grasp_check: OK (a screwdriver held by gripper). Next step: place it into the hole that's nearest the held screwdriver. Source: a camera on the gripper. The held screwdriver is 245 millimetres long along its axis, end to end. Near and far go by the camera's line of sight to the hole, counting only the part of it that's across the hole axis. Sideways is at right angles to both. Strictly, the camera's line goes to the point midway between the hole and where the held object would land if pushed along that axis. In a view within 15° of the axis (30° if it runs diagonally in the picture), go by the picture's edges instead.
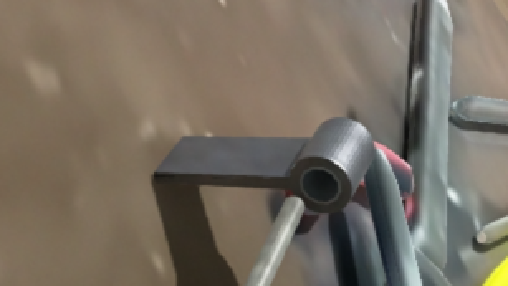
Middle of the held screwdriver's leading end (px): (294, 205)
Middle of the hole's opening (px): (320, 185)
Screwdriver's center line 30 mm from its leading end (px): (258, 282)
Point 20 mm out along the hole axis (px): (293, 230)
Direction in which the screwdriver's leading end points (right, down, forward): [0.27, -0.57, 0.78]
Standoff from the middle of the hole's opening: 8.5 mm
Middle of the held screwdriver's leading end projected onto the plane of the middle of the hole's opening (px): (305, 187)
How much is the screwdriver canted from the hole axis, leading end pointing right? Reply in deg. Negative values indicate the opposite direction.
-4.1
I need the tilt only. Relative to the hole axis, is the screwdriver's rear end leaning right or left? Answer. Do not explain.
Right
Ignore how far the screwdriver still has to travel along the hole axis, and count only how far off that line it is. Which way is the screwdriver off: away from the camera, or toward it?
away
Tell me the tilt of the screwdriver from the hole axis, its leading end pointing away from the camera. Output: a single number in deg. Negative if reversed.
0.0
